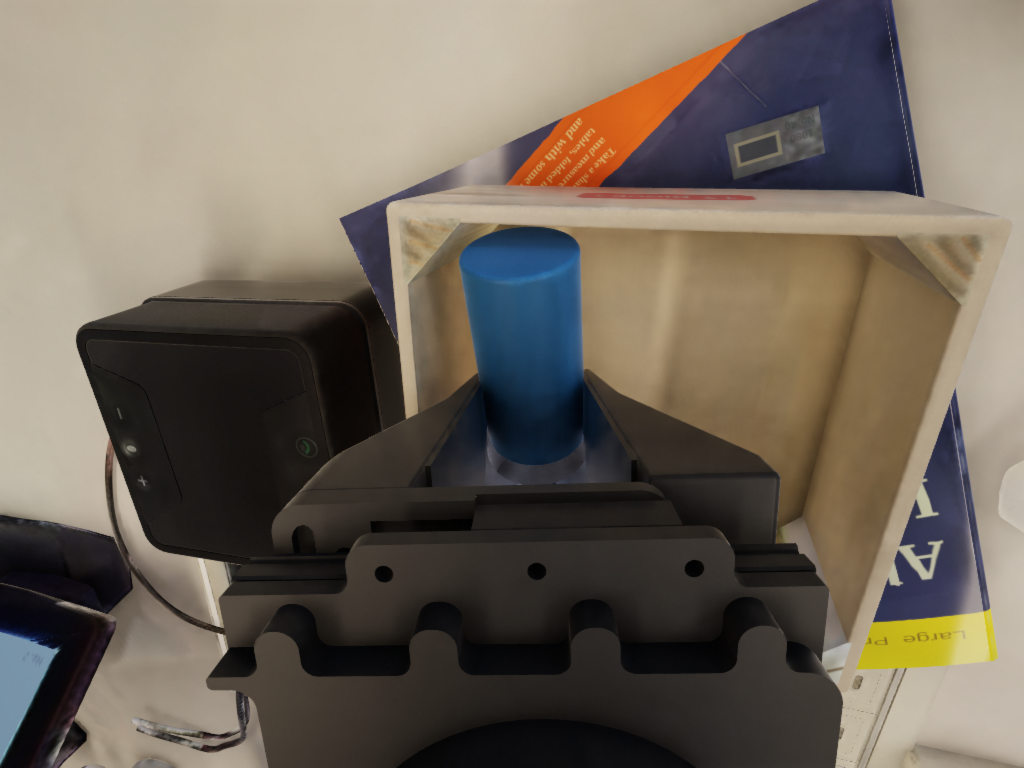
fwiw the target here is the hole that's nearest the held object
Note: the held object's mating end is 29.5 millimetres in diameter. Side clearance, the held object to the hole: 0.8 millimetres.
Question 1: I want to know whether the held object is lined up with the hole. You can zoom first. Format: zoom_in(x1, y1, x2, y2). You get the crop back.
zoom_in(330, 210, 750, 630)
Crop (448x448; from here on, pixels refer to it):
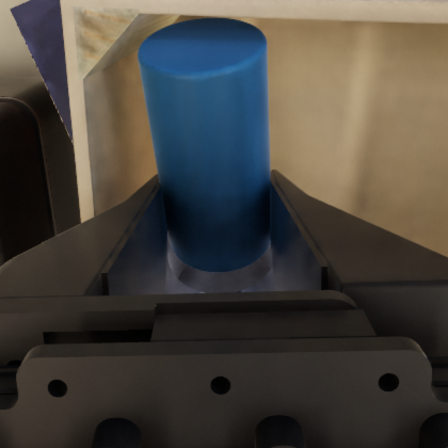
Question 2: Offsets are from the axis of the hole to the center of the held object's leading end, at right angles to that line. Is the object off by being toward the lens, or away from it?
Away from the lens, 3.1 mm.
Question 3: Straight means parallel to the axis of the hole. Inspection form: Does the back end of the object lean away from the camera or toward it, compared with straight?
The back end leans 4° away from the camera.
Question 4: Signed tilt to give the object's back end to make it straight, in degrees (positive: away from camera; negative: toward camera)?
-4°
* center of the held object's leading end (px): (220, 236)
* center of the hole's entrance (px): (221, 250)
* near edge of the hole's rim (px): (226, 293)
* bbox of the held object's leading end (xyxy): [170, 203, 272, 274]
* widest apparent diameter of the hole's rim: 108 px
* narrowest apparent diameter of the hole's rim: 81 px
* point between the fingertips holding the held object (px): (220, 193)
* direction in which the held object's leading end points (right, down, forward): [0.10, 0.78, 0.62]
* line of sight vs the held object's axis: 47°
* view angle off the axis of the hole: 42°
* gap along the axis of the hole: 2.4 mm
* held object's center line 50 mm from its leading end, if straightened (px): (205, 90)
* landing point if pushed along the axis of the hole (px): (221, 242)
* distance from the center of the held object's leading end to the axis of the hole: 3.1 mm
